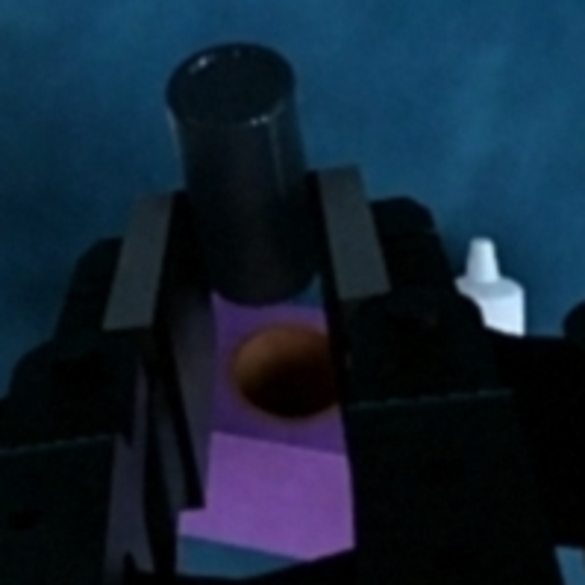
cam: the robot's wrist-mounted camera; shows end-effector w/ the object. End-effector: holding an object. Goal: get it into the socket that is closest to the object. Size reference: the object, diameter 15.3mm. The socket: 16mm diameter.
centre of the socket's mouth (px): [292, 371]
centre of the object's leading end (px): [261, 262]
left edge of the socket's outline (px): [234, 370]
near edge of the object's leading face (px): [261, 308]
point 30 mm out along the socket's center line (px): [293, 212]
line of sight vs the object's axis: 41 deg
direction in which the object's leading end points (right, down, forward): [0.17, 0.72, 0.67]
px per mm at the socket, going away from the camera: 5.6
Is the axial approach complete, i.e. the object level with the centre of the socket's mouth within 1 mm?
no
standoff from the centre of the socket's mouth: 19 mm
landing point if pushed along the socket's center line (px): [262, 359]
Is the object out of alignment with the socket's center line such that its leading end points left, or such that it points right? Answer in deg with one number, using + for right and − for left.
6
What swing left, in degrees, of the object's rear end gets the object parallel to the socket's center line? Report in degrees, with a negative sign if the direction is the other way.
-6
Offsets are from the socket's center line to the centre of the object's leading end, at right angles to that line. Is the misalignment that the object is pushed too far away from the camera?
Yes
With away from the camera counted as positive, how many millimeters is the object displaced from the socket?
2 mm
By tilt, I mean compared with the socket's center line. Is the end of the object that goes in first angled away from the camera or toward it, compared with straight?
away
